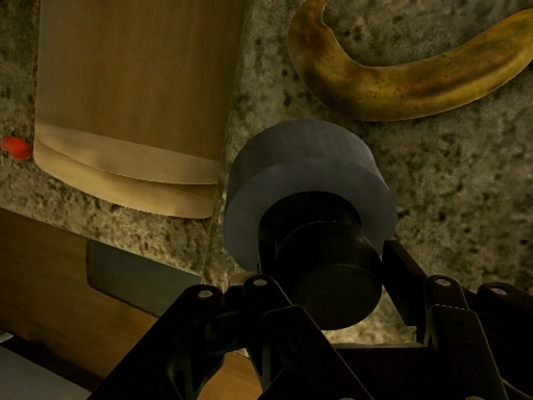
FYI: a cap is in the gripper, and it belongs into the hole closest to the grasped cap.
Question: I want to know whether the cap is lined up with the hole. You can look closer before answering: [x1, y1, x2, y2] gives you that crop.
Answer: [180, 130, 420, 370]
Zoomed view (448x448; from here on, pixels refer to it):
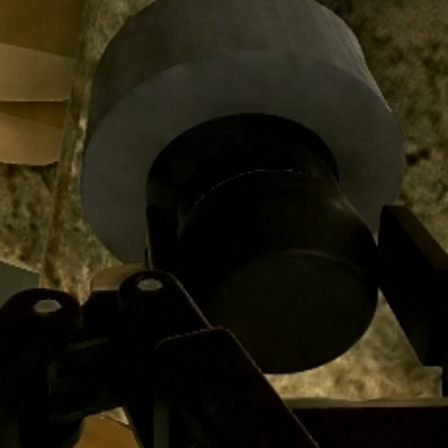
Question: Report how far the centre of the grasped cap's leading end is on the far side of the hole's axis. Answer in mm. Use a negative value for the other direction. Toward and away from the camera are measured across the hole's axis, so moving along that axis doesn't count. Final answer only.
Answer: +4.2
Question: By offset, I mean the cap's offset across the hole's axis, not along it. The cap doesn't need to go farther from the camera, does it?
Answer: No, it doesn't.
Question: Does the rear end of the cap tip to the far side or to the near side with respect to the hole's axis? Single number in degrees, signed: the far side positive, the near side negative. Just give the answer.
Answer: -6
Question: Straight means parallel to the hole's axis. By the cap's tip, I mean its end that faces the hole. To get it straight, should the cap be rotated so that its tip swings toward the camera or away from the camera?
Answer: Toward the camera
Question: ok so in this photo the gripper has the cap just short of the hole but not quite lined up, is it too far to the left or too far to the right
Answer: too far to the right
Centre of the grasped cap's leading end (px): (258, 208)
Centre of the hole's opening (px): (241, 192)
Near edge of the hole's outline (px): (226, 115)
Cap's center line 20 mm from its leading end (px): (269, 253)
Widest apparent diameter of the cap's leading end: 163 px
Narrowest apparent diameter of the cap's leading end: 128 px
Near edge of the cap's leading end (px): (245, 140)
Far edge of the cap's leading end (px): (269, 268)
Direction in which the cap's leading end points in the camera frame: [-0.02, -0.50, 0.86]
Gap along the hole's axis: 3.6 mm
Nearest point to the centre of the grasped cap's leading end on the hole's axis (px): (242, 200)
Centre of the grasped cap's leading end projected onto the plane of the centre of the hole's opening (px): (256, 200)
